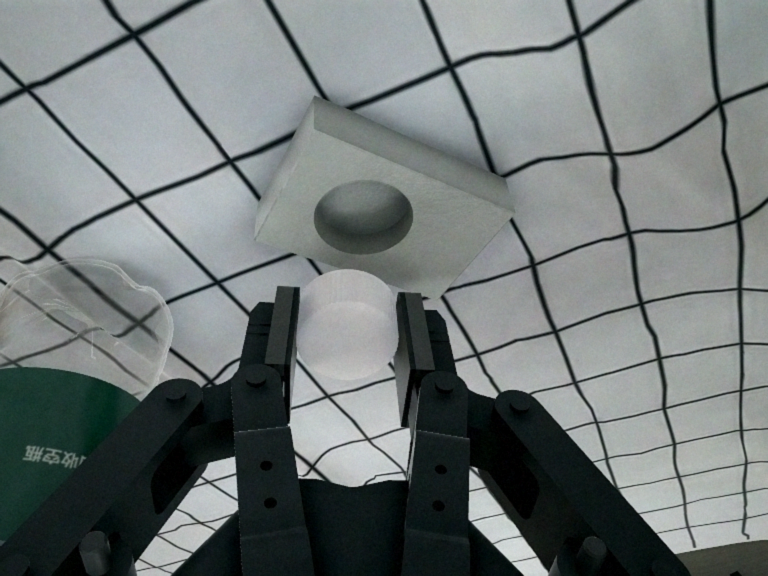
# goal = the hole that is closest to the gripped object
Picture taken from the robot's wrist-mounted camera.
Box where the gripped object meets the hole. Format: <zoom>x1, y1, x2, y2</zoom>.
<zoom>200, 100, 480, 380</zoom>
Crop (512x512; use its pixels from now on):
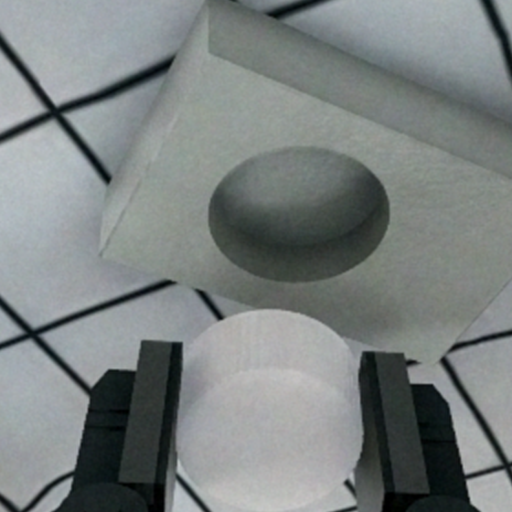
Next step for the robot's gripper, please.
Swing the gripped object's rear end 12 degrees away from the viewer, pivoting on its leading end. Move the gripped object 6.5 mm to the right and 17.0 mm toward the viewer. Then guide it straight in.
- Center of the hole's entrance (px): (299, 218)
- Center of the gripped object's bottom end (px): (269, 383)
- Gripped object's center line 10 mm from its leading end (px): (269, 419)
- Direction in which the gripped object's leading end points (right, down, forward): [-0.05, -0.58, 0.81]
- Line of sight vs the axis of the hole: 42 degrees
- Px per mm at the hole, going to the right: 5.6
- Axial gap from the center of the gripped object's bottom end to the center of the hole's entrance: 23.6 mm
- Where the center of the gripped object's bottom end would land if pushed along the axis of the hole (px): (266, 287)
